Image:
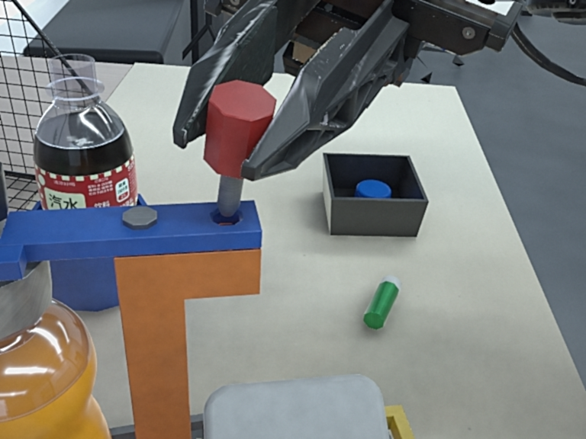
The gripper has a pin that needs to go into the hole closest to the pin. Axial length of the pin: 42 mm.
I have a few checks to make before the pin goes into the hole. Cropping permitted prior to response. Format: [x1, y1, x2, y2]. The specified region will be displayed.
[160, 110, 310, 260]
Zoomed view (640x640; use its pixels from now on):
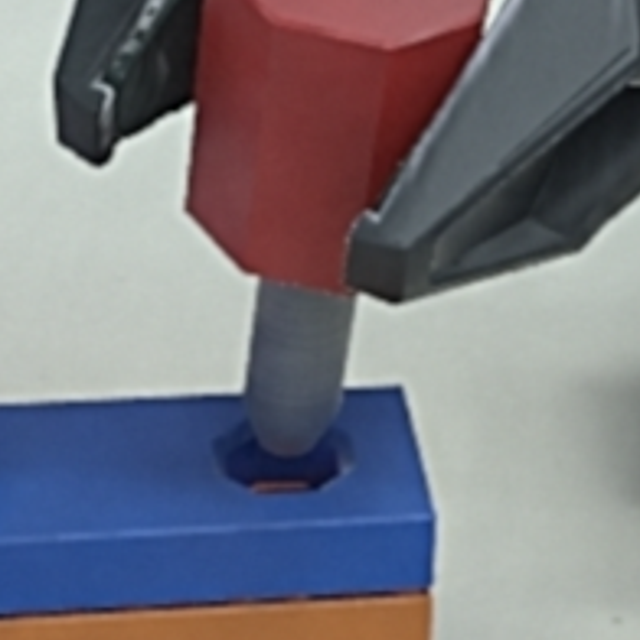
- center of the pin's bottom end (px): (285, 438)
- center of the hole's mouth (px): (283, 453)
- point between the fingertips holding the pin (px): (220, 205)
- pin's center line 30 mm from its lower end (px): (334, 109)
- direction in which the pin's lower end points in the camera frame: [-0.18, 0.70, 0.69]
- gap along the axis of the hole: 1.4 mm
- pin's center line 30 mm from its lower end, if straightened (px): (286, 58)
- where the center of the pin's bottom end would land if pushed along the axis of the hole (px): (285, 454)
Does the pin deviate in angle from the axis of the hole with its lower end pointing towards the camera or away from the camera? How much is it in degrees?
away, 11°
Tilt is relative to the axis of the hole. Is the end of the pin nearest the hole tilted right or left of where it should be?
left
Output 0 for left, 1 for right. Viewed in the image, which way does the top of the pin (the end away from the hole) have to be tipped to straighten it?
0
